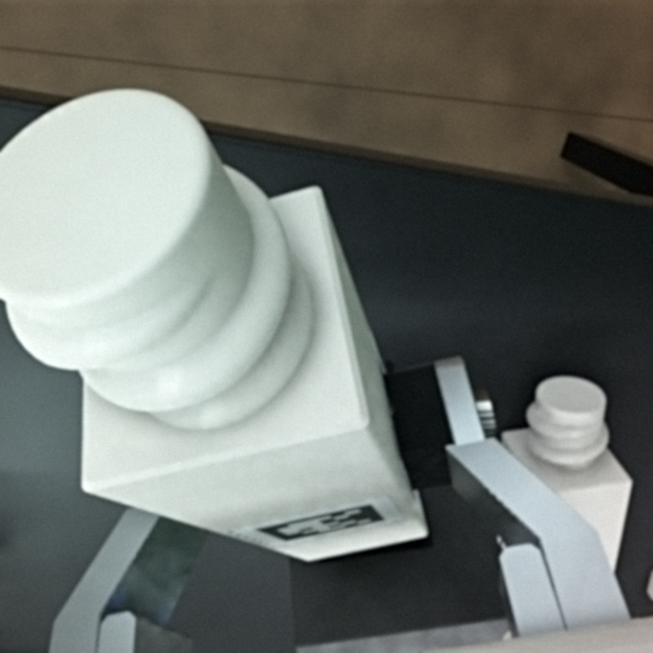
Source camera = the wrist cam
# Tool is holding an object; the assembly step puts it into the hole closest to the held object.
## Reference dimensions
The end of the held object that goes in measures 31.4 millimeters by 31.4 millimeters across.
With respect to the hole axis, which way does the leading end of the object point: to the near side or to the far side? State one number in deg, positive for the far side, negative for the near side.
13
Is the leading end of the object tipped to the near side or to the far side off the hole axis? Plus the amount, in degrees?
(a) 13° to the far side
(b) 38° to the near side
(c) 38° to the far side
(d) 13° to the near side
a
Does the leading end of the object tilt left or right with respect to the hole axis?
Right
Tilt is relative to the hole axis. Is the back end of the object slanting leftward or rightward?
It slants leftward.
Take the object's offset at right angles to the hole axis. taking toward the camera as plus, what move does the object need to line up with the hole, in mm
-5.6 mm
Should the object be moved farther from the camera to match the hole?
Yes
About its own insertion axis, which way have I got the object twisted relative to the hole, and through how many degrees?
Counterclockwise, through 2 degrees.
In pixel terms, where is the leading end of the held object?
[354, 486]
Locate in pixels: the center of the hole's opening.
[367, 498]
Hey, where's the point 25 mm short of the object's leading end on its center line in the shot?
[336, 465]
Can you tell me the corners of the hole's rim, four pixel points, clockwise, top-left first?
[306, 454], [410, 441], [434, 546], [317, 562]
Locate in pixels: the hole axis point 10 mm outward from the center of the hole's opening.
[367, 484]
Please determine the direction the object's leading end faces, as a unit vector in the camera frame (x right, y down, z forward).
[0.21, 0.42, 0.88]
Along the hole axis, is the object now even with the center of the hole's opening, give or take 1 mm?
No
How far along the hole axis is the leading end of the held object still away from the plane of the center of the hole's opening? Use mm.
22.1 mm
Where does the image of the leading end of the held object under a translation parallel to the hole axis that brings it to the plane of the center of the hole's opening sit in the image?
[355, 516]
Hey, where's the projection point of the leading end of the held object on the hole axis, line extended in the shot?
[367, 466]
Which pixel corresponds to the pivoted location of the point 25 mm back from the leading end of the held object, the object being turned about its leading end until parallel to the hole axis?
[353, 441]
